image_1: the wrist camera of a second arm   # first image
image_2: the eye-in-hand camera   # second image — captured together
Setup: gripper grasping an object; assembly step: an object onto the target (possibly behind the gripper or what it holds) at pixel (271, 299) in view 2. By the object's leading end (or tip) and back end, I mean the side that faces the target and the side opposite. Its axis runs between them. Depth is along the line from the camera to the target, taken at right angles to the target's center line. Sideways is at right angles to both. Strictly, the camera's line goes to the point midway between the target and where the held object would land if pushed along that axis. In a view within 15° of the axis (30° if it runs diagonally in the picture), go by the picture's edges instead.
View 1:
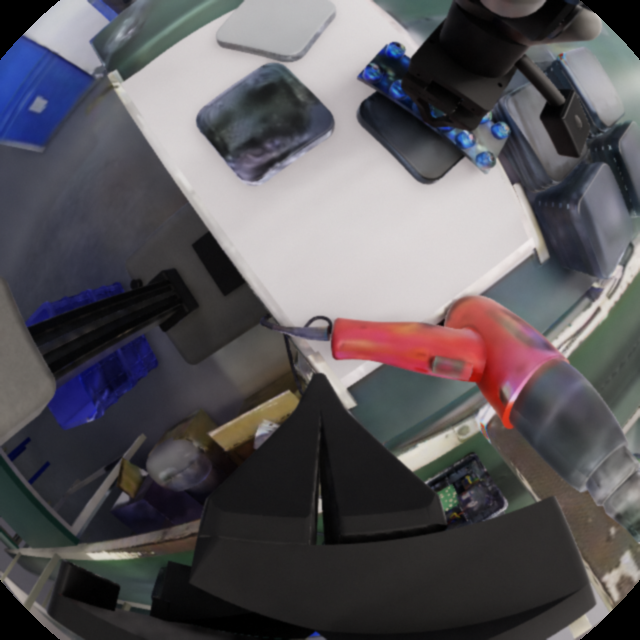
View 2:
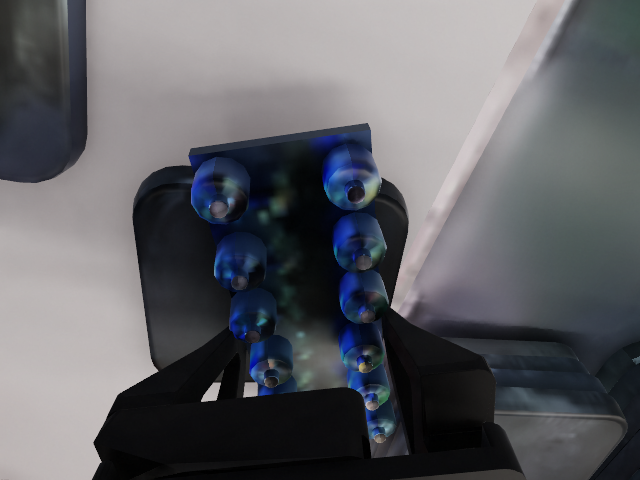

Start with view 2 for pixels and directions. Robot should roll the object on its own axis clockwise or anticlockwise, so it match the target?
clockwise
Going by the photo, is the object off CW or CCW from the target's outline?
It's off 12.3° CCW.
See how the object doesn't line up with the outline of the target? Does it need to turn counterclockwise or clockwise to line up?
clockwise
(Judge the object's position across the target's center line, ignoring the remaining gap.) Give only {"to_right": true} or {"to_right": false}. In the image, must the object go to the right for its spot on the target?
{"to_right": false}
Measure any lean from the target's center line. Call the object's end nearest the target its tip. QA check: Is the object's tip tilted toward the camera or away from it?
The tip is tilted 2.2° toward the camera.
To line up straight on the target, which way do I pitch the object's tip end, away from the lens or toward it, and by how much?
Away from the lens, 2.2°
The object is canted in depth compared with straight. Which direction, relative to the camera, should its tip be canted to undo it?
Away from the camera
